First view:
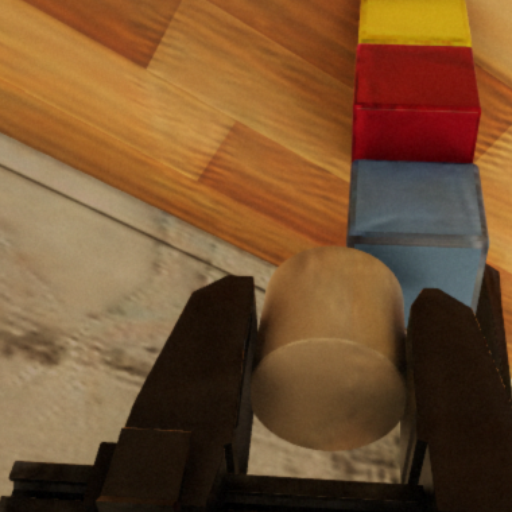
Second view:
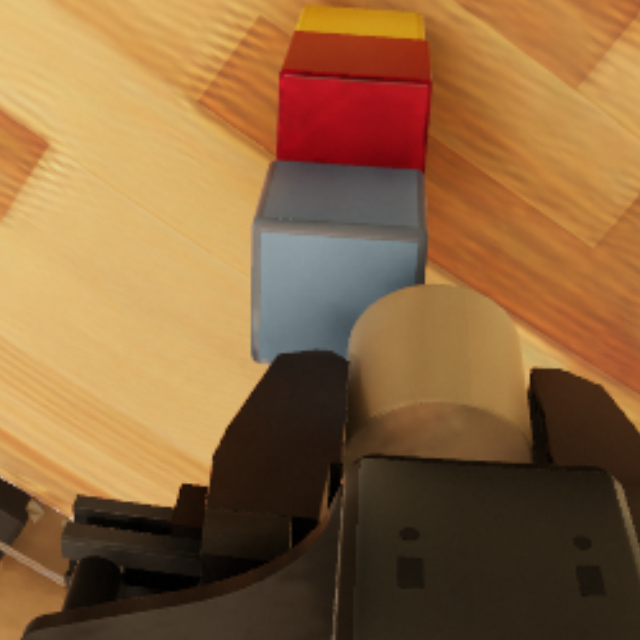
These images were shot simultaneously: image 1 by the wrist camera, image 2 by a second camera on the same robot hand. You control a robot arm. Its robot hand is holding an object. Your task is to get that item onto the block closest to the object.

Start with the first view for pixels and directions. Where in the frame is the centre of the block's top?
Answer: (413, 288)
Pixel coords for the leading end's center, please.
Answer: (334, 301)
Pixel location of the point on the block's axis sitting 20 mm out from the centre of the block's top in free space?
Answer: (415, 358)
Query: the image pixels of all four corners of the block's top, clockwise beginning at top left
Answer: (346, 237), (491, 242), (472, 335), (344, 329)
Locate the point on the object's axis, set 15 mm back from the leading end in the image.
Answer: (331, 348)
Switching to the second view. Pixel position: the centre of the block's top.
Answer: (336, 302)
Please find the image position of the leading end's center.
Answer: (434, 351)
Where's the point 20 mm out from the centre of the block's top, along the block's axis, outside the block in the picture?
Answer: (330, 364)
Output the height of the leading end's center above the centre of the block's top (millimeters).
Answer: 8.3
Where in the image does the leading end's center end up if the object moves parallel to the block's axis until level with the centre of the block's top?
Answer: (432, 326)
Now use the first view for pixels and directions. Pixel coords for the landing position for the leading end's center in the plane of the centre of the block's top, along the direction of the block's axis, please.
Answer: (336, 274)
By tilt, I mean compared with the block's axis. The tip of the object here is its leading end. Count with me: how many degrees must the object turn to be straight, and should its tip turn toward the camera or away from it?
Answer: 8 degrees, toward the camera.
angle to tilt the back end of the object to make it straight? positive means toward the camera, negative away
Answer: -8°
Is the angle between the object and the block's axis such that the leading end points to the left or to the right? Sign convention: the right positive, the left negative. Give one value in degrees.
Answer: -1
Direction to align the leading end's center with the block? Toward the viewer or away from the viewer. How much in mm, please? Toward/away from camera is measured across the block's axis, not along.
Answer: 4.1 mm away
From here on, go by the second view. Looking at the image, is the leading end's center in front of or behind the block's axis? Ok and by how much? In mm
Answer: 4.4 mm behind
